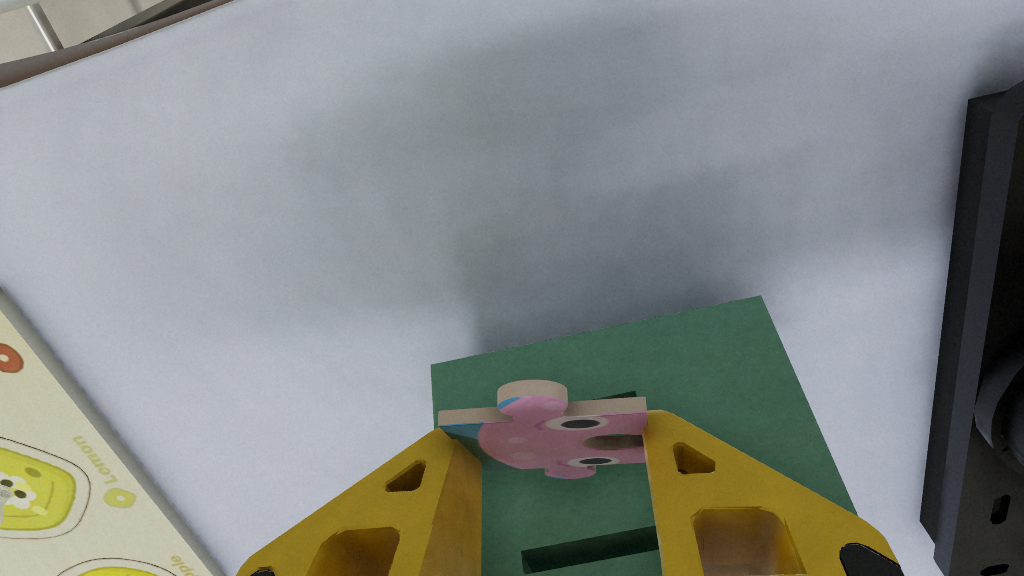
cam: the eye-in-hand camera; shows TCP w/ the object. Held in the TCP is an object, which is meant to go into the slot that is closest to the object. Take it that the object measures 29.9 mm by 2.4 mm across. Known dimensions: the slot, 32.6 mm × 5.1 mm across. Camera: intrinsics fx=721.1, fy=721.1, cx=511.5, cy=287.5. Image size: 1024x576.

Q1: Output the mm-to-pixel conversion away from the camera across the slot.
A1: 4.8
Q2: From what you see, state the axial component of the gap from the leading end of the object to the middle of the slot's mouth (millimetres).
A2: 24.6 mm
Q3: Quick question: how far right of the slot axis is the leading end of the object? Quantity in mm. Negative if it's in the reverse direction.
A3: -0.4
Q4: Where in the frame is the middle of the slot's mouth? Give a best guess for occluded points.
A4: (597, 548)
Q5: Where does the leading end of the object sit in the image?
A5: (573, 472)
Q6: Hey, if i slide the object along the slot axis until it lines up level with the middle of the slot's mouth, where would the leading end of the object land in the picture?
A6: (587, 519)
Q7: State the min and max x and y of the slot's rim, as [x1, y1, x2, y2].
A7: [520, 522, 677, 574]
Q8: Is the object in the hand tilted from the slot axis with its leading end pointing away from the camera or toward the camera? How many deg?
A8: Away, 11°
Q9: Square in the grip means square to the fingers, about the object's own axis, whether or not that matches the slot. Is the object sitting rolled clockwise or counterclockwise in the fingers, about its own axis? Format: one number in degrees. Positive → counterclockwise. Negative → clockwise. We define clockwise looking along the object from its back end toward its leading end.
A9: -1
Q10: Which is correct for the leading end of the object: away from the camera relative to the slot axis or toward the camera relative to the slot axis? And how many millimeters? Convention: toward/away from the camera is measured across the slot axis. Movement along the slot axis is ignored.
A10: Away, 6.5 mm
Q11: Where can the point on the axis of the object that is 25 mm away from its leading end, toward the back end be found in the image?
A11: (554, 439)
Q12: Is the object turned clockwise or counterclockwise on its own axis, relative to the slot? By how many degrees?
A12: Clockwise, 9°
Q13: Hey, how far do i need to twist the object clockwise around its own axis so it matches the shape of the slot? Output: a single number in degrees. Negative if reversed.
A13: -9
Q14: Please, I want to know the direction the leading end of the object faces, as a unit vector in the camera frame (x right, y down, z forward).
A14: [0.19, 0.44, 0.88]
